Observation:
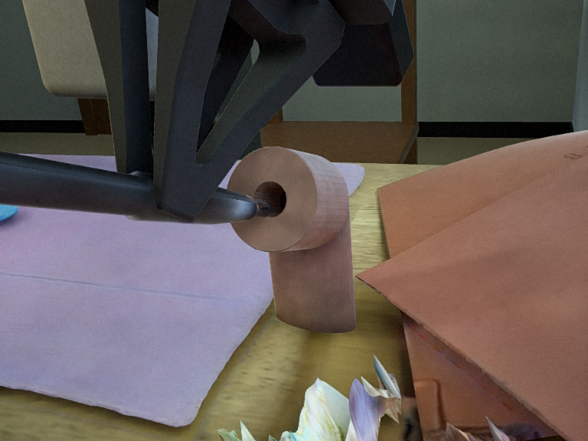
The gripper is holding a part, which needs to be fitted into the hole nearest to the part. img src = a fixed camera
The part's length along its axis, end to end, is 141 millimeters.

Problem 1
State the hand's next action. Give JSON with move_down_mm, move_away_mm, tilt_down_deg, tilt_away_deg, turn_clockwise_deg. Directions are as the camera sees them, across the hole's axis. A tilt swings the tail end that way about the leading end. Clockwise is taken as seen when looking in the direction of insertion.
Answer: {"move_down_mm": -3.8, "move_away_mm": -0.9, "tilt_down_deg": 3, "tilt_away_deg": -3, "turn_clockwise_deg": 0}
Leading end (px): [263, 209]
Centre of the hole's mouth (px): [269, 199]
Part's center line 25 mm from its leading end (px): [222, 204]
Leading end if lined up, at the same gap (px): [266, 199]
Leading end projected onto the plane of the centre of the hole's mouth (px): [267, 209]
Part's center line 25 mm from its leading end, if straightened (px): [225, 208]
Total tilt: 4°
